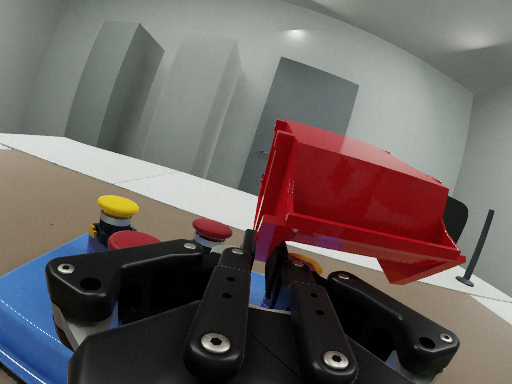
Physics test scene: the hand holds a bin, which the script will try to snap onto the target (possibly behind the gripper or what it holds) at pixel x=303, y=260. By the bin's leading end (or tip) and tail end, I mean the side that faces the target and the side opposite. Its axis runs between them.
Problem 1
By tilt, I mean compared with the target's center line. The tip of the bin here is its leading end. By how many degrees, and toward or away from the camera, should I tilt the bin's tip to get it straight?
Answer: 14.2 degrees, toward the camera.
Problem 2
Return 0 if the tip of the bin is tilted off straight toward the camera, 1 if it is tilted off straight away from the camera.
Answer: 1
